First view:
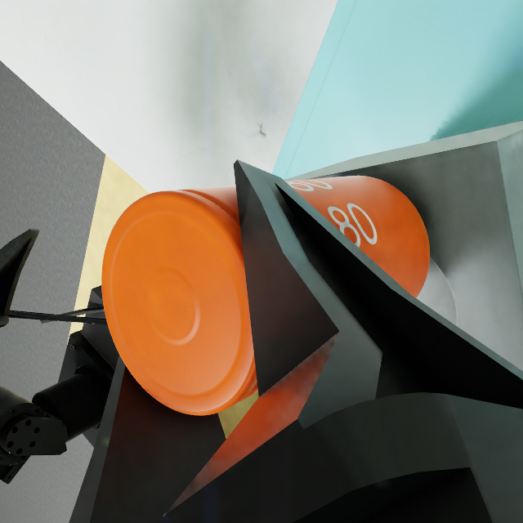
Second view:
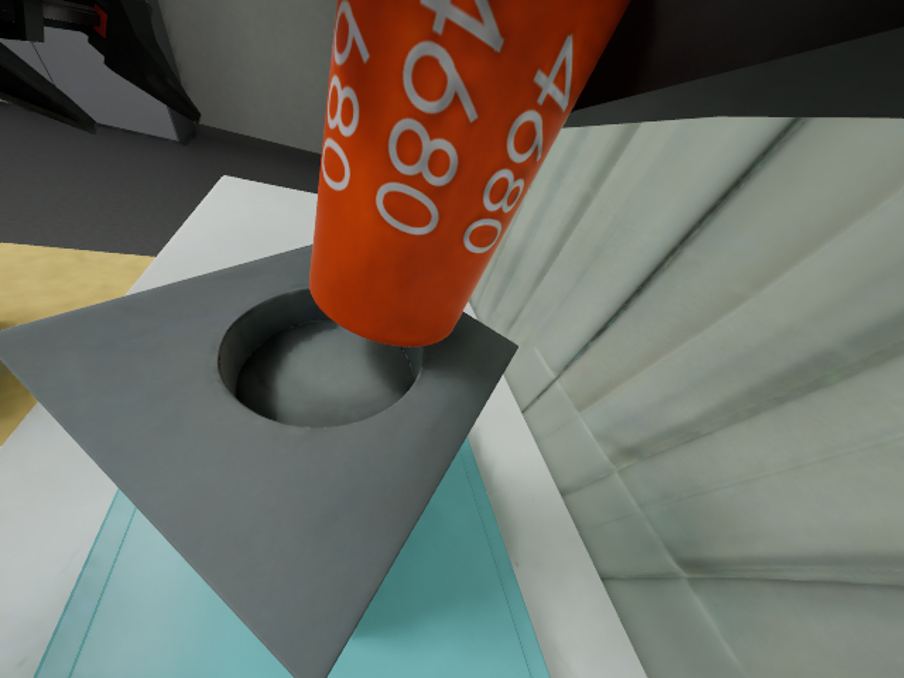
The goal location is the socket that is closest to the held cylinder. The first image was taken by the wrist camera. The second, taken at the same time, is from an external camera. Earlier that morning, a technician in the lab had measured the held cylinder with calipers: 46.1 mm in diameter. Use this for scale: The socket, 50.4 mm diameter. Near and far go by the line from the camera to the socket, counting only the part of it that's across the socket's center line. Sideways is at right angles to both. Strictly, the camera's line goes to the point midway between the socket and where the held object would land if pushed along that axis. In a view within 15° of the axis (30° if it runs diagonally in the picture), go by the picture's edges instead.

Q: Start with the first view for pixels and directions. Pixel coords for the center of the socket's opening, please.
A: (379, 305)
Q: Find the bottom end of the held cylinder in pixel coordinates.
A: (359, 250)
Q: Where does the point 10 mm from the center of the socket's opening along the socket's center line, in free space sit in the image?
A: (364, 316)
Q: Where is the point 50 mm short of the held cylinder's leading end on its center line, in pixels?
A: (260, 279)
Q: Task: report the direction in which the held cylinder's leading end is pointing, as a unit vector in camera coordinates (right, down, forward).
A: [0.61, -0.16, 0.78]
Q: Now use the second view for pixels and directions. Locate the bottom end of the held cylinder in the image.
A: (389, 297)
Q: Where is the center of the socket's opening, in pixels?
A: (335, 342)
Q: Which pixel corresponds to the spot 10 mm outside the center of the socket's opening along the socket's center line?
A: (335, 316)
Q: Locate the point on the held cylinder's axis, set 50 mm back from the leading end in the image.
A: (449, 109)
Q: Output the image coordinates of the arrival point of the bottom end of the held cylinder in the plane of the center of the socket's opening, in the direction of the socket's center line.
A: (386, 313)
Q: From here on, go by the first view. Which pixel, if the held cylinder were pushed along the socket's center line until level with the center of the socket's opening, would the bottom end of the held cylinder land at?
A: (370, 244)
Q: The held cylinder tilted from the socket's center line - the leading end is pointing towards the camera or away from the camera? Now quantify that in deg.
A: Away, 5.7°
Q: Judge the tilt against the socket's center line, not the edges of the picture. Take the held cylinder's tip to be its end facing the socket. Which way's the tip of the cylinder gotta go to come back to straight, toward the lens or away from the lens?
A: Toward
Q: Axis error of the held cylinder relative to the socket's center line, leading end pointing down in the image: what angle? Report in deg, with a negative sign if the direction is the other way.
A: 5.6
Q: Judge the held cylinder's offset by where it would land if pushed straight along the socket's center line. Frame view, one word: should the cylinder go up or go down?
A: down
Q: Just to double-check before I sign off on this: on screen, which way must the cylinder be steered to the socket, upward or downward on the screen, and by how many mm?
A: Downward, 18 mm
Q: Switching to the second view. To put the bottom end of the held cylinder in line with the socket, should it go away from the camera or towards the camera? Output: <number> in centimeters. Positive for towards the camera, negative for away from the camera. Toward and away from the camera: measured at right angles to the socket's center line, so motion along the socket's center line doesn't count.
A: 1.5
